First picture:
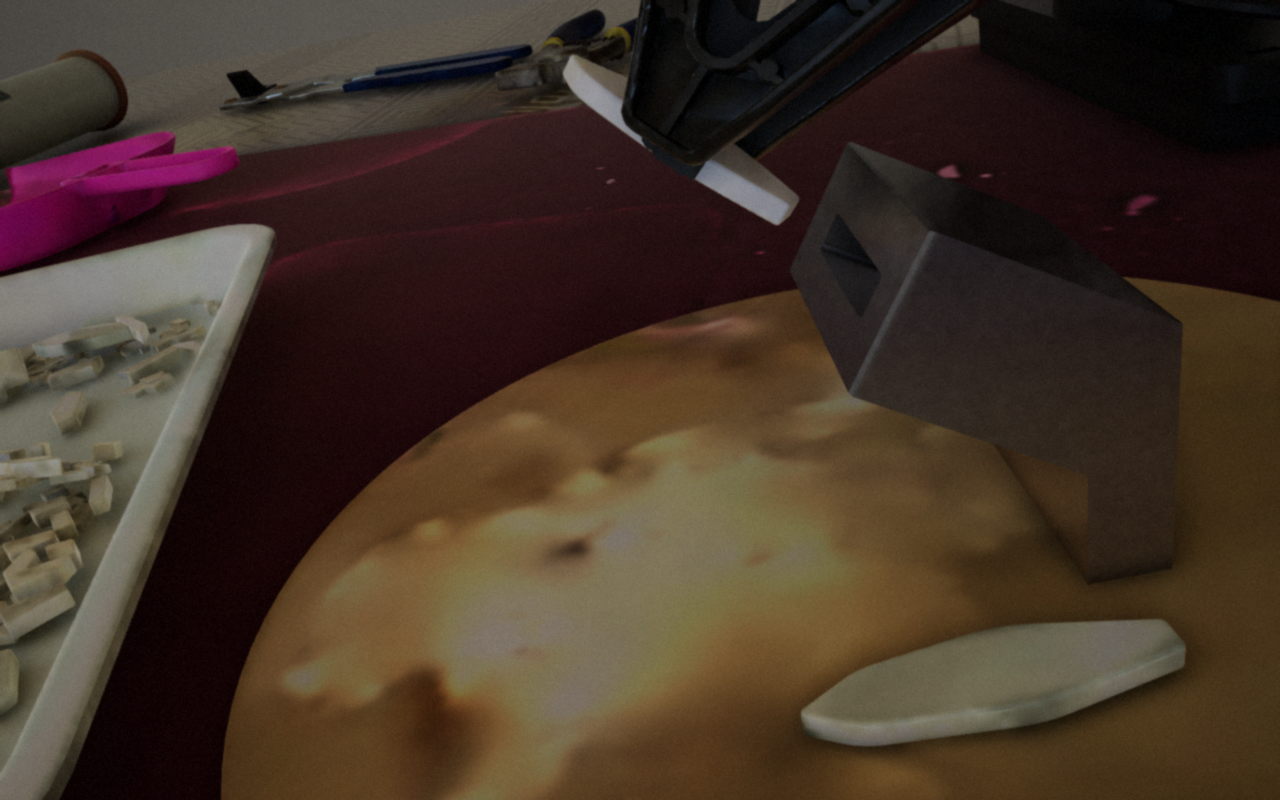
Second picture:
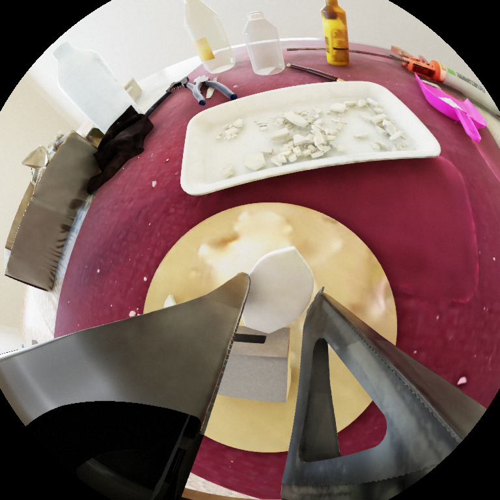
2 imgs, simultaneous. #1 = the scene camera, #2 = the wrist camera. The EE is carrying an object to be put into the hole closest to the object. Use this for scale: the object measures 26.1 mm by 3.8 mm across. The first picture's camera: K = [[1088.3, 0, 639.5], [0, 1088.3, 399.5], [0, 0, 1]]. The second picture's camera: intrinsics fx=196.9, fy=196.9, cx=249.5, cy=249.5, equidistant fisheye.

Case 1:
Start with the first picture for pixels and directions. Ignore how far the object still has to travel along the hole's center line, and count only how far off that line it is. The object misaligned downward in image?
No

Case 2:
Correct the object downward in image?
Yes
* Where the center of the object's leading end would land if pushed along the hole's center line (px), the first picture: [836, 230]
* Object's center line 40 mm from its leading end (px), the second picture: [296, 252]
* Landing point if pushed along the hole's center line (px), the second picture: [257, 340]
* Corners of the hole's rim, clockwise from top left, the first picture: [837, 211], [882, 275], [860, 321], [819, 251]
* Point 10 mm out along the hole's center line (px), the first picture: [781, 238]
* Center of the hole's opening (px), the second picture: [236, 337]
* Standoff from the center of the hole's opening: 7.1 mm

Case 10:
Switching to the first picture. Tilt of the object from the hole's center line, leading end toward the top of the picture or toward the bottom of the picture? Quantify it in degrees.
Down, 14°

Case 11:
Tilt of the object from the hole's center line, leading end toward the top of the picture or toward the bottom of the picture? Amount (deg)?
Down, 14°
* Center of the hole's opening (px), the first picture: [847, 262]

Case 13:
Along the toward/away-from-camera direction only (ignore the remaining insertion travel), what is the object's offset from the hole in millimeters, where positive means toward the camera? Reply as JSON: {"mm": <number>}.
{"mm": -10.3}

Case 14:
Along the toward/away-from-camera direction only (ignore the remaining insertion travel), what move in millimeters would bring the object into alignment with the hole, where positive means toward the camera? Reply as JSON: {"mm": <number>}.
{"mm": 10.3}

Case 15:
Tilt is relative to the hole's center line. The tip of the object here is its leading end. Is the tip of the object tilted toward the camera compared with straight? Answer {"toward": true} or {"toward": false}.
{"toward": true}

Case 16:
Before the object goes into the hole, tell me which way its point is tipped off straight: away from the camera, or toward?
Toward
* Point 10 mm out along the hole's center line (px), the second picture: [233, 320]
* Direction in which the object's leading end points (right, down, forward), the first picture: [0.79, 0.58, -0.18]
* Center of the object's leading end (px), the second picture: [256, 328]
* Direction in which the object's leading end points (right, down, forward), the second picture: [-0.32, 0.85, 0.42]
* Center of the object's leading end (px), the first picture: [792, 214]

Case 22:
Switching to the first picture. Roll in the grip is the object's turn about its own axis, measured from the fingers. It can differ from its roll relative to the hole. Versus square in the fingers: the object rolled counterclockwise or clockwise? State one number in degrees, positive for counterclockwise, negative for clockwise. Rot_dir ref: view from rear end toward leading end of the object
-5
